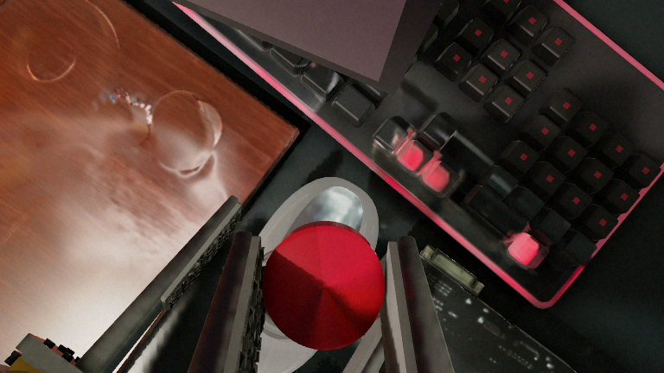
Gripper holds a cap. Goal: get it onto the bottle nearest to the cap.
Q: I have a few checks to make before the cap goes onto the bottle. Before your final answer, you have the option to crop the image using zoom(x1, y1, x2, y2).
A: zoom(190, 93, 470, 373)
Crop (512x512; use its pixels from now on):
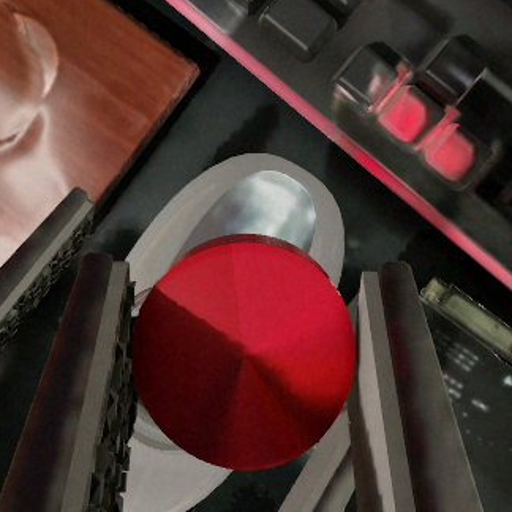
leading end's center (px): (245, 336)
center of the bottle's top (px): (172, 386)
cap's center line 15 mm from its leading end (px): (244, 352)
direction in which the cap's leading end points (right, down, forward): [-0.01, 0.03, 1.00]
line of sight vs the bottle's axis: 11°

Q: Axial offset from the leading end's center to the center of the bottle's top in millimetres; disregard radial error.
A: Can't tell exactly when looking along the axis: roughly 0 to 6 mm. A side view would settle it.
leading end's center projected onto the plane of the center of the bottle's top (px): (245, 334)
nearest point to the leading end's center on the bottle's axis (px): (170, 389)

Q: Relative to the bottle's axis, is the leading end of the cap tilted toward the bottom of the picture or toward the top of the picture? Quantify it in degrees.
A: up, 1°

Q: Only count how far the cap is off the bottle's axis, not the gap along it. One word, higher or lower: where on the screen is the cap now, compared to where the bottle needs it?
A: higher
